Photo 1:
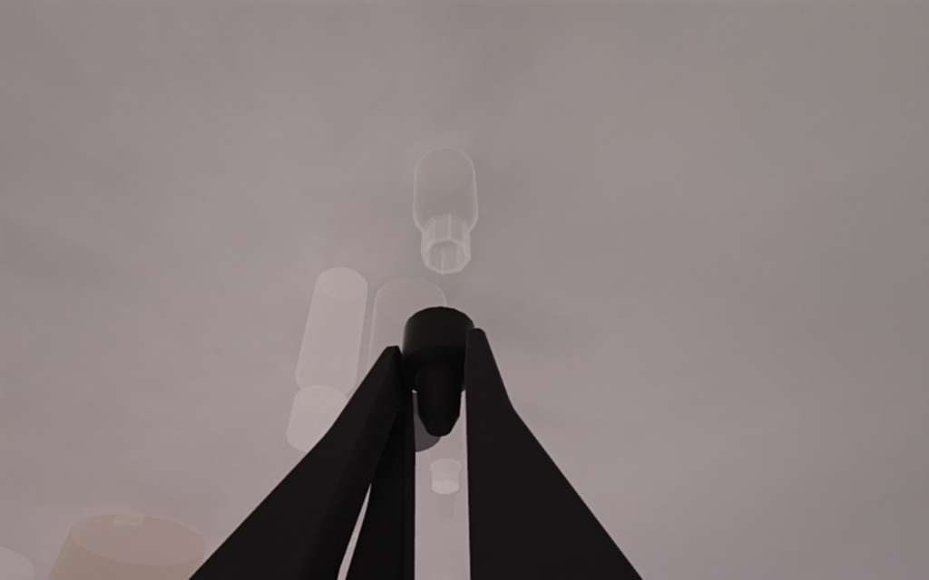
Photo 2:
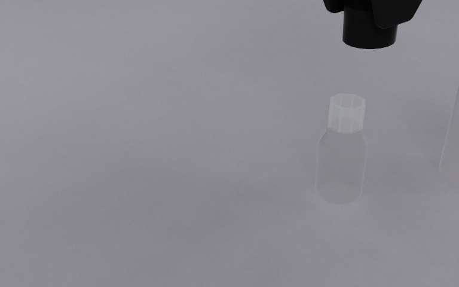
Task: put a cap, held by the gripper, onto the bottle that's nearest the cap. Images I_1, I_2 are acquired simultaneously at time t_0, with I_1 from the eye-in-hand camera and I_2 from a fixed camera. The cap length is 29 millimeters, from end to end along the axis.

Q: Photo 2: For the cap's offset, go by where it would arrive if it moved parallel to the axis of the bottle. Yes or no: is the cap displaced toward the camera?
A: No
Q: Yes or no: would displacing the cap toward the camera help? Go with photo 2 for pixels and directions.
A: Yes
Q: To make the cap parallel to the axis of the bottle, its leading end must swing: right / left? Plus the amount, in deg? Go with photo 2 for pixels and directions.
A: Left, 2°
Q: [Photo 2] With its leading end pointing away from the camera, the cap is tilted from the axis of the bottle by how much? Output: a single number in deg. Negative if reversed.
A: 3
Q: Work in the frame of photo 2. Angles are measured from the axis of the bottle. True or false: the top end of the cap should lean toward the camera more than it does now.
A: False
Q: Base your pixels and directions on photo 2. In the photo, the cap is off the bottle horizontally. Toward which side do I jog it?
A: The left side
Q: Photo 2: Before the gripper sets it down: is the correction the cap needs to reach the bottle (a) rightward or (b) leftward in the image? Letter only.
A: b
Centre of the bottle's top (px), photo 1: (445,256)
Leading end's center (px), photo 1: (439,332)
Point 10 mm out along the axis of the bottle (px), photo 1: (446,280)
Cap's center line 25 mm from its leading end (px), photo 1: (437,413)
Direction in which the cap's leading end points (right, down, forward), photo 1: [-0.01, -0.66, 0.76]
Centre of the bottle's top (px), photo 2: (347,101)
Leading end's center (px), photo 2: (368,39)
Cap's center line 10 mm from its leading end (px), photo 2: (371,11)
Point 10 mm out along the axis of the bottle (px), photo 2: (350,77)
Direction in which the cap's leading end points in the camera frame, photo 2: [0.08, 0.82, 0.56]
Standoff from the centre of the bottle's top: 24.4 mm
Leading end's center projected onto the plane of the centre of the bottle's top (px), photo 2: (361,100)
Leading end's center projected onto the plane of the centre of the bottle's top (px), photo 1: (439,268)
